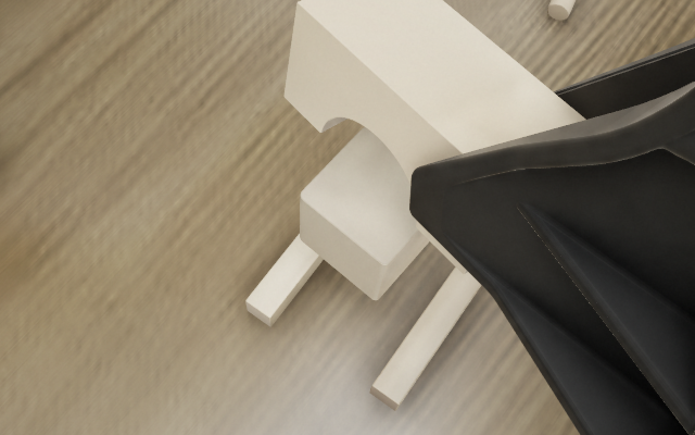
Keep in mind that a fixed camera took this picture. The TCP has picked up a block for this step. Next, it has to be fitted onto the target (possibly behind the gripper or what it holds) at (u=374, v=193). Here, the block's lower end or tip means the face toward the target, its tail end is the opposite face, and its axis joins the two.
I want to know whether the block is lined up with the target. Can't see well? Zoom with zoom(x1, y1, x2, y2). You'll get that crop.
zoom(240, 0, 670, 430)
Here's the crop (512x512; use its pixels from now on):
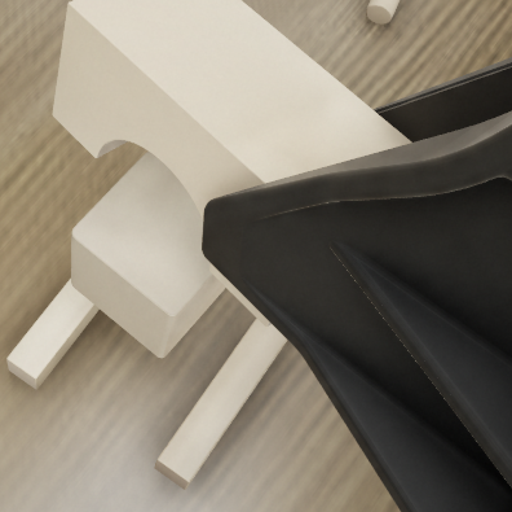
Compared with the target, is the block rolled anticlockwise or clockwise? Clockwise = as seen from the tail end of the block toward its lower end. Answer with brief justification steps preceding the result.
Across its lower end, its midline runs from (105, 88) to (319, 290)
Matched to the target, that would run from (88, 99) to (335, 275)
So it's rolled about 10° clockwise
Final answer: clockwise
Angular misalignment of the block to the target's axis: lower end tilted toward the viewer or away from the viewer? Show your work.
Lower end at (206, 183)
20 mm back along its center line: (230, 112)
If it were straight, that would be at (220, 130)
The difference has a component of 22.1 px away from the viewer
At about 4.74 px/mm, that's 22.1 / 4.74 = 4.7 mm
Its tail end leans asin(4.7 / 20) = 14° that way, so its lower end points toward the viewer
Final answer: toward
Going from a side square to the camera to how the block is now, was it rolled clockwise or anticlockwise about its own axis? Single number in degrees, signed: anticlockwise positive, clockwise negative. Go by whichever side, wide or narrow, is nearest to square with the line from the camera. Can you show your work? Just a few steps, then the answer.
Across its lower end, its midline runs from (105, 88) to (319, 290)
Square to the camera, that would run from (58, 134) to (356, 233)
So it's rolled about 32° clockwise
Final answer: -32
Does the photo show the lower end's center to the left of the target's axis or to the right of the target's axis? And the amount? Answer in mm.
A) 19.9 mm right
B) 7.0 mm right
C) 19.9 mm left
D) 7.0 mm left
B
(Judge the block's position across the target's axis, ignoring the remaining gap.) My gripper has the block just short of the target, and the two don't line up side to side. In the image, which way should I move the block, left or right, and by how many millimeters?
Left, 7.0 mm
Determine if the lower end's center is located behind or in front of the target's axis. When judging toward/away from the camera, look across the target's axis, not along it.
in front
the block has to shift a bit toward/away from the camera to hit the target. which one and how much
away, 0.8 mm
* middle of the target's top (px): (160, 230)
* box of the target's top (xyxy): [66, 148, 253, 318]
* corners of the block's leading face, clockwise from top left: (51, 115), (156, 63), (367, 254), (266, 328)
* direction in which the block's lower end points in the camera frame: [-0.16, 0.59, 0.79]
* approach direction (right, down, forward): [-0.06, 0.40, 0.91]
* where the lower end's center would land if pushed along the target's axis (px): (190, 241)
